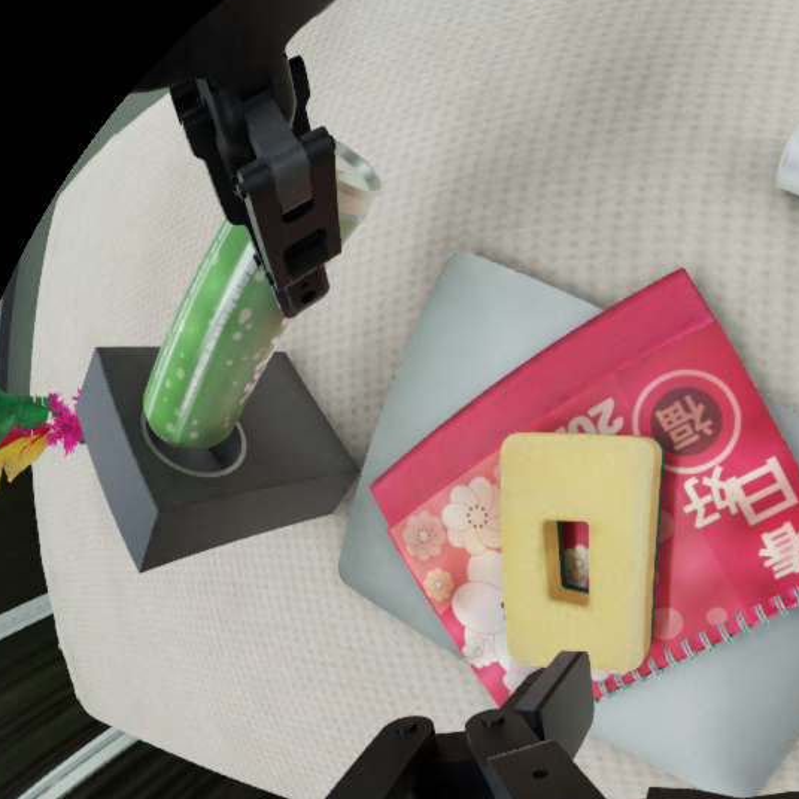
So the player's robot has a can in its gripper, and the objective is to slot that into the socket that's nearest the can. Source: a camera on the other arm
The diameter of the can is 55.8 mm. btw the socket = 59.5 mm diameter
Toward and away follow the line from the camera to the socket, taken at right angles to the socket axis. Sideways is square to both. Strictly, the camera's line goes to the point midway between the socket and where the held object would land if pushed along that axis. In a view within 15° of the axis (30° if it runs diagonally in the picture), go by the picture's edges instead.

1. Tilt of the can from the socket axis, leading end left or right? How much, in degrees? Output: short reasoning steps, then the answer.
Leading end at [186, 417]
50 mm back along its center line: [222, 336]
If it were straight, that would be at [227, 335]
The difference has a component of 4.0 px left
At about 1.86 px/mm, that's 4.0 / 1.86 = 2.2 mm
Its tail end leans asin(2.2 / 50) = 3° that way, so its leading end points right
So: 3° right

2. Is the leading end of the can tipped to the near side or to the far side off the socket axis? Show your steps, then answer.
If it were straight, the can would be seen about 55° from end-on
It's seen about 51° from end-on
Its tail end leans 55 - 51 = 4° to the near side, so its leading end points to the far side
So: Far side

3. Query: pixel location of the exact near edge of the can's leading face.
[172, 448]

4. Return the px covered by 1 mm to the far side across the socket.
1.2

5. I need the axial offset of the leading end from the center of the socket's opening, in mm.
2.3

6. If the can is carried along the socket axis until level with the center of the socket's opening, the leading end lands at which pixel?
[184, 420]
